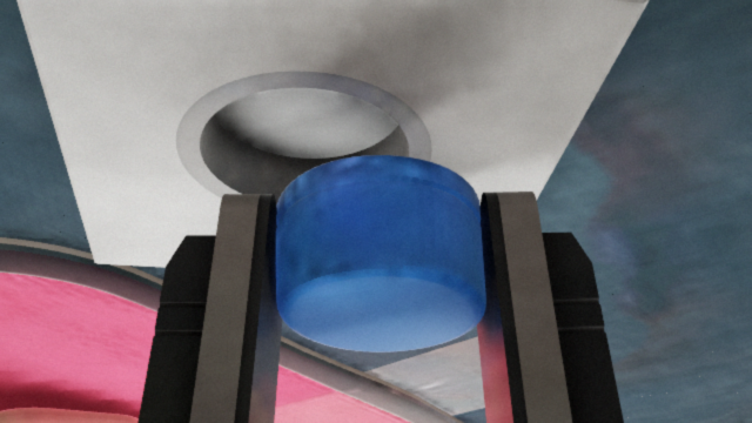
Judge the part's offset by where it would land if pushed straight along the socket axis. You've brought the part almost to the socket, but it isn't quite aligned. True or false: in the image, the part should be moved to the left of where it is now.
True

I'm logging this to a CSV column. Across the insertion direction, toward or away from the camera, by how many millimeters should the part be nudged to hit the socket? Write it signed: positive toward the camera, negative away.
-4
